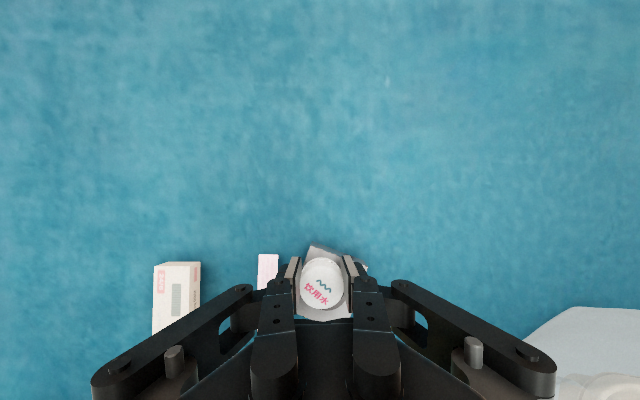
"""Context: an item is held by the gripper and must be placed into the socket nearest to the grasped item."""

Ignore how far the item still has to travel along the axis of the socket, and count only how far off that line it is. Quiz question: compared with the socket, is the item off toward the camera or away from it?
Toward it
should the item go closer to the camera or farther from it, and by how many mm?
farther from the camera, 10.0 mm
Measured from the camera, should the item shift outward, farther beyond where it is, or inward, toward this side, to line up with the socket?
Outward
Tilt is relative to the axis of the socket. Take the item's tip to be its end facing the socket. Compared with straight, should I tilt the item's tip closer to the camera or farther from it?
Farther from the camera.
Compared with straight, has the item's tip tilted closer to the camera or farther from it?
Closer to the camera.
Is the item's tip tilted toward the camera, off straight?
Yes.
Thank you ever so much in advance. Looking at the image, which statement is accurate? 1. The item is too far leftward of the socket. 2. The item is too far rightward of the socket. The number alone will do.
1
